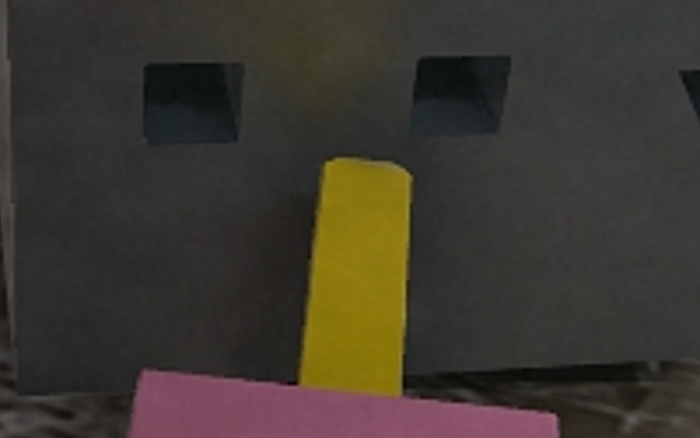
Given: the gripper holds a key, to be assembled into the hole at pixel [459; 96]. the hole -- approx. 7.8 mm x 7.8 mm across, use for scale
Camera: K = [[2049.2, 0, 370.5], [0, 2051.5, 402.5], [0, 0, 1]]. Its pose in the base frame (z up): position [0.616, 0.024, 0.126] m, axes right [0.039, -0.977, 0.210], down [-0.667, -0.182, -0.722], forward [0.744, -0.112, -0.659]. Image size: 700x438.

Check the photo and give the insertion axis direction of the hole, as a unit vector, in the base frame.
[0.97, 0.23, 0.00]
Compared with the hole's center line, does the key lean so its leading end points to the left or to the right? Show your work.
Leading end at [363, 183]
20 mm back along its center line: [351, 335]
If it were straight, that would be at [414, 353]
The difference has a component of 52.8 px to the left
At about 13.79 px/mm, that's 52.8 / 13.79 = 3.8 mm
Its rear end leans asin(3.8 / 20) = 11° that way, so its leading end points to the right
=> Right
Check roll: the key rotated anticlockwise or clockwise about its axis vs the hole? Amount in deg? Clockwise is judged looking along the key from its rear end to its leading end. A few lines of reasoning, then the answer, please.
Across its leading end, its midline runs from [327, 179] to [399, 187]
Matched to the hole, that would run from [327, 180] to [400, 187]
So it's rolled about 1° clockwise
=> Clockwise, 1°
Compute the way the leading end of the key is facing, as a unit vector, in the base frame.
[1.00, -0.01, -0.05]
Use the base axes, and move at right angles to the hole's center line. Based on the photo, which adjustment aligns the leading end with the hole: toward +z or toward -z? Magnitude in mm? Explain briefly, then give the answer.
Move to the right ≈ 9.5 mm, along [0.20, -0.86, 0.47]
Move away from the viewer ≈ -0.5 mm, along [0.11, -0.45, -0.88]
z: 9.5 × 0.47 + -0.5 × -0.88 = 4.9 mm
=> +z, 4.9 mm
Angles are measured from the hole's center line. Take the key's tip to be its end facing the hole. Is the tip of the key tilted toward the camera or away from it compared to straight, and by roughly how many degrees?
Away from the camera, 9°
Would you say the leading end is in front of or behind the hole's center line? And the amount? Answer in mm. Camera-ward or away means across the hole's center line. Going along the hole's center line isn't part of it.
Behind, 0.5 mm
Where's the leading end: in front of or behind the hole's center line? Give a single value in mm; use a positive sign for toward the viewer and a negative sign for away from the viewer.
-0.5
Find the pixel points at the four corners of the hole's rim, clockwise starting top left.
[418, 57], [512, 55], [498, 134], [406, 137]
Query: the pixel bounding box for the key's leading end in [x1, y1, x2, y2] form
[324, 148, 404, 218]
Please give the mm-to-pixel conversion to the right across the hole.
12.4
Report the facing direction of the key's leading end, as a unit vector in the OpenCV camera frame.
[0.04, -0.63, 0.78]
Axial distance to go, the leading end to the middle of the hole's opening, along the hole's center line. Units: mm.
5.9 mm
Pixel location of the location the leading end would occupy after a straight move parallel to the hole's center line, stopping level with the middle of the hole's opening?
[350, 139]
